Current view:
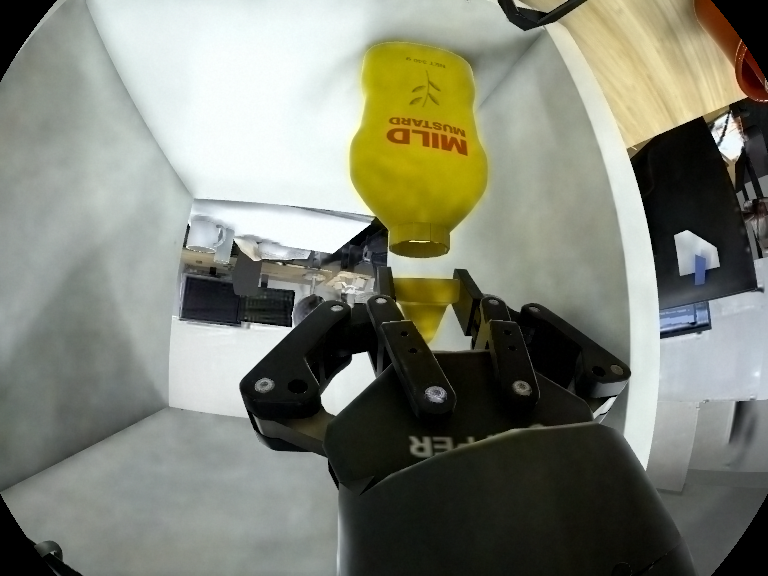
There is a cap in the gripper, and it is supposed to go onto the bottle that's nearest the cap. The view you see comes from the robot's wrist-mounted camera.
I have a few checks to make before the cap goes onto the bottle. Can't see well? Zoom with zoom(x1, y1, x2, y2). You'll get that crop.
zoom(380, 220, 520, 360)
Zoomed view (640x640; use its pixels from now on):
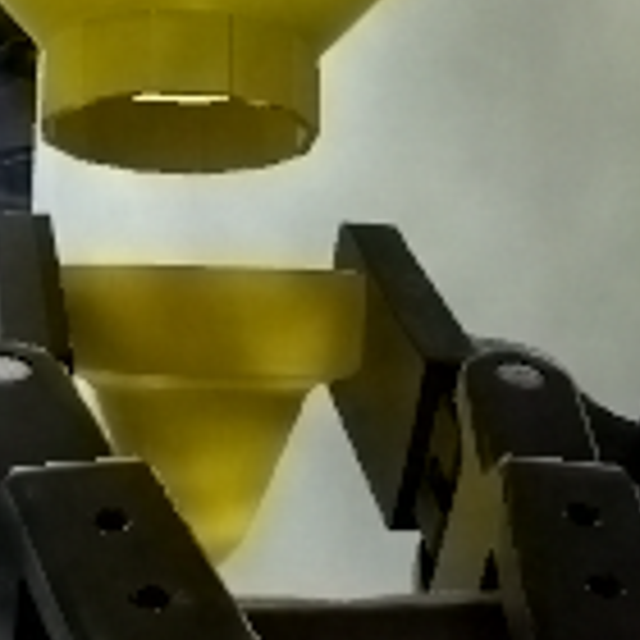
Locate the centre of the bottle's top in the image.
(178, 137)
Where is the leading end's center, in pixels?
(203, 269)
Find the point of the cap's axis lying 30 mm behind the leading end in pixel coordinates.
(194, 521)
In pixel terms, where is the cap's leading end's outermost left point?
(42, 265)
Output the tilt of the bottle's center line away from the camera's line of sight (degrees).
72°
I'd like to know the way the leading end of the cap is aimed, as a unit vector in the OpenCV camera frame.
[0.03, -1.00, -0.01]
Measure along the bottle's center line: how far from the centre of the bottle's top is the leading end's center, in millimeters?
14.0 mm
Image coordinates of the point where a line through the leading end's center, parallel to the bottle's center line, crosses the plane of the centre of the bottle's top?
(204, 155)
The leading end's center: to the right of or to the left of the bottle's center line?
Right
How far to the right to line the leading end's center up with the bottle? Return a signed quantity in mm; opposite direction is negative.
-3.1
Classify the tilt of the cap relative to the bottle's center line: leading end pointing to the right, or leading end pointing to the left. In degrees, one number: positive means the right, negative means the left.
0
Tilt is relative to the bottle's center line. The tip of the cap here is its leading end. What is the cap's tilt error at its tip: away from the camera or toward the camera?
The tip is off by 11° toward the camera.
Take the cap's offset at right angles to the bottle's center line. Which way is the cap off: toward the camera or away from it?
Away from the camera, 7.3 mm.
